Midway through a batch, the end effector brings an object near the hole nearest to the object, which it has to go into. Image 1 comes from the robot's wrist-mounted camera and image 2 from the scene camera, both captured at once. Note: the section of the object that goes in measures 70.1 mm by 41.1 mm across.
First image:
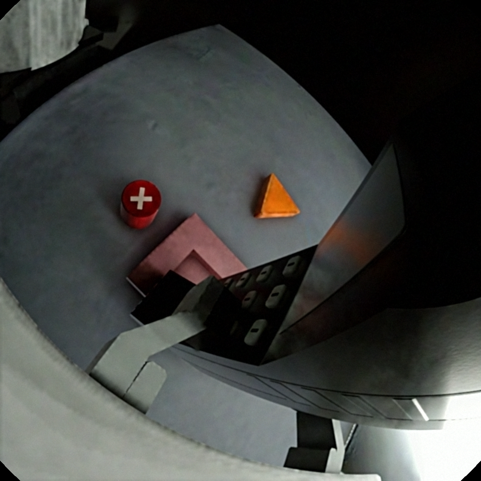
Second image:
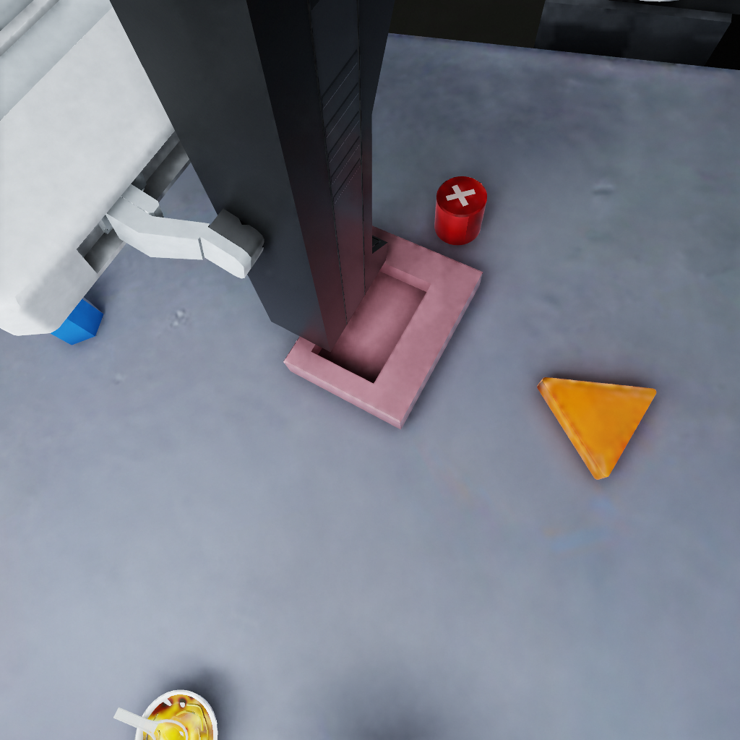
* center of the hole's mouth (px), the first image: [207, 298]
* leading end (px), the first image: [182, 325]
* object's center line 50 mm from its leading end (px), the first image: [210, 327]
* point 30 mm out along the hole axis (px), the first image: [224, 297]
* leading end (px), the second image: [329, 289]
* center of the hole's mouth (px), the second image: [372, 317]
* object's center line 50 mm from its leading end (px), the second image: [321, 243]
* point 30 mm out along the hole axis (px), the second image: [367, 292]
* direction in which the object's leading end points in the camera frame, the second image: [0.00, 0.30, 0.95]
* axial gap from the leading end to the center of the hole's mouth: 3.4 mm
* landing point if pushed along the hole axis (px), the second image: [330, 292]
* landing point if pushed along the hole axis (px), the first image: [180, 324]

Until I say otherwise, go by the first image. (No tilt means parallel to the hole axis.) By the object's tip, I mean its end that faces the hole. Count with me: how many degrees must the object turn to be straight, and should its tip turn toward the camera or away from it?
2 degrees, away from the camera.

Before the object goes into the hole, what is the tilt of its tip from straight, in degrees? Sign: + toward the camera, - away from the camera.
+2°

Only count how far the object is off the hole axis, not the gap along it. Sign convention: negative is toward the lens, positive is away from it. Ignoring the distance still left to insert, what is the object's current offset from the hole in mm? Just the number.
-19.3

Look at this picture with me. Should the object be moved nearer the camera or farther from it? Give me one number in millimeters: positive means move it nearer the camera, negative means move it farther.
-19.3 mm

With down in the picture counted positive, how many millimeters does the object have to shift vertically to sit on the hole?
-24.3 mm

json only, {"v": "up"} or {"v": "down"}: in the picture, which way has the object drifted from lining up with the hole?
{"v": "down"}

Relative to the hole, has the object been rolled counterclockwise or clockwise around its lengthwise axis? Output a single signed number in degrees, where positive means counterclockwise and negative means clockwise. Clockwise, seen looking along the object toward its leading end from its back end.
1

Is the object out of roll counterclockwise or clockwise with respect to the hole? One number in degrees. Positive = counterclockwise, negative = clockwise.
1

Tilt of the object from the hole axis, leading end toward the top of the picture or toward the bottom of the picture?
down

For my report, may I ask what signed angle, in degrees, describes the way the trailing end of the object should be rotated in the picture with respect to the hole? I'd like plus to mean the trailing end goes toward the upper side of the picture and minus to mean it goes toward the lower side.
-5°
